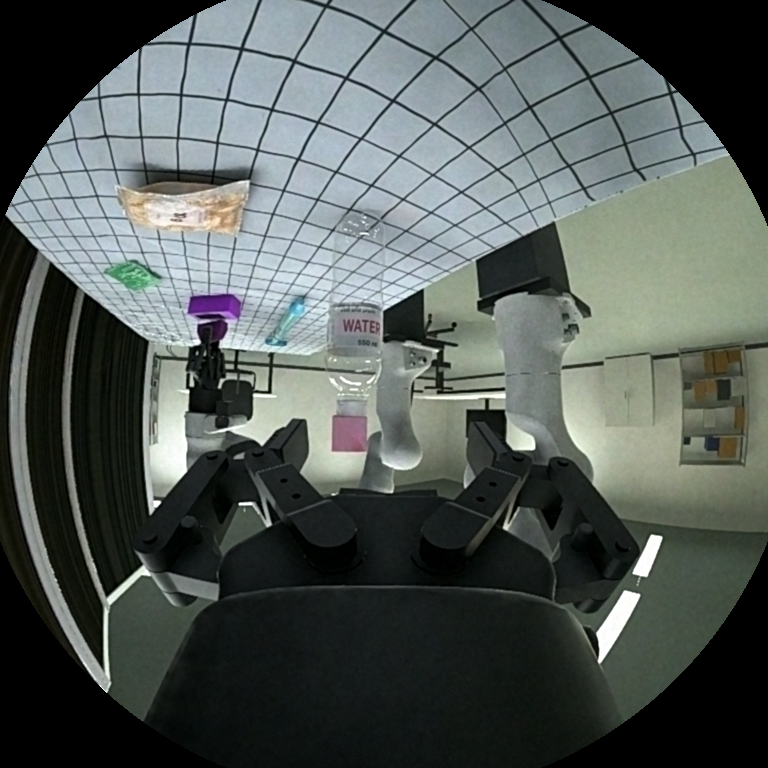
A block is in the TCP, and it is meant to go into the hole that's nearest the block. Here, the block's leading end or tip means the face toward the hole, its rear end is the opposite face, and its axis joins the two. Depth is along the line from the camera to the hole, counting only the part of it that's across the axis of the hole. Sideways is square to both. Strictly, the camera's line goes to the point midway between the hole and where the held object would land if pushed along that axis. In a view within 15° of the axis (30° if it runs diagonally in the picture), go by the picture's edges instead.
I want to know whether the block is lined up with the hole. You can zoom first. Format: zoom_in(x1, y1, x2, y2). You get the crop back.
zoom_in(170, 270, 270, 370)
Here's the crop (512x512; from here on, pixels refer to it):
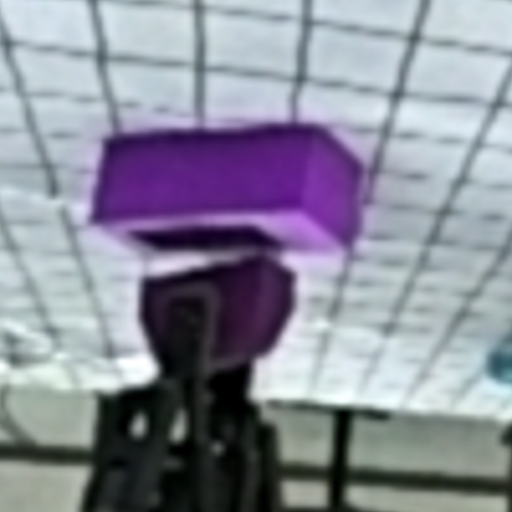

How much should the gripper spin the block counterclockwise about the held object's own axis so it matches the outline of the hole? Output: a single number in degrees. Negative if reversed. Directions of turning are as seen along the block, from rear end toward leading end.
-1

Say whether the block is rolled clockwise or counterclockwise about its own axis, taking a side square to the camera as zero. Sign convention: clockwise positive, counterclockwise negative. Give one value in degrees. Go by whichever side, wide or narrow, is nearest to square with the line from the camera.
-30

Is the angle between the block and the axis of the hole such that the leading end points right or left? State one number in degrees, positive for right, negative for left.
-6

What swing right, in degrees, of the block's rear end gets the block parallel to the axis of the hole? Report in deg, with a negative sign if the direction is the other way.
-6
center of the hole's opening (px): (204, 238)
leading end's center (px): (217, 274)
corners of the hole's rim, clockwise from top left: (121, 230), (253, 222), (287, 246), (159, 252)
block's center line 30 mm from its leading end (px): (216, 345)
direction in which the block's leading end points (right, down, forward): [-0.11, -0.99, 0.07]
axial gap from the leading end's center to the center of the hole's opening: 14 mm
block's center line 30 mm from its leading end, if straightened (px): (208, 346)
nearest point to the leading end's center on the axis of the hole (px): (199, 271)
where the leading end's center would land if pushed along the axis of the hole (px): (222, 241)
